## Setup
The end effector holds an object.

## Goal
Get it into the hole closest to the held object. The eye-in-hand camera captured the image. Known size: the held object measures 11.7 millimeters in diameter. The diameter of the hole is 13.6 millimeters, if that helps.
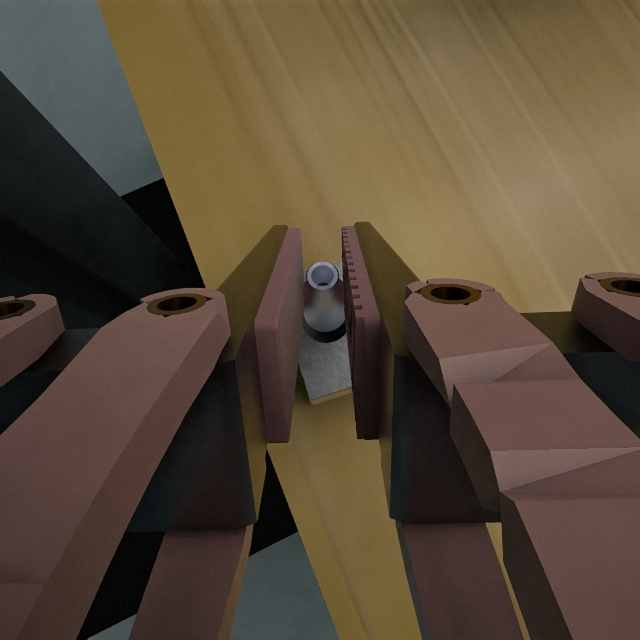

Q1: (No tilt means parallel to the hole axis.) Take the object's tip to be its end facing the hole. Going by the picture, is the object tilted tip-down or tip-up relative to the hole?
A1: tip-down
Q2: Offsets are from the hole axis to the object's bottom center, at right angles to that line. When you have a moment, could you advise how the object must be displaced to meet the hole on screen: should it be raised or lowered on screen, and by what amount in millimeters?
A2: Lowered, 1.7 mm
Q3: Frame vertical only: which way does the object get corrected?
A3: Toward the bottom
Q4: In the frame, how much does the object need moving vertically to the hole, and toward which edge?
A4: 1.7 mm, toward the bottom edge
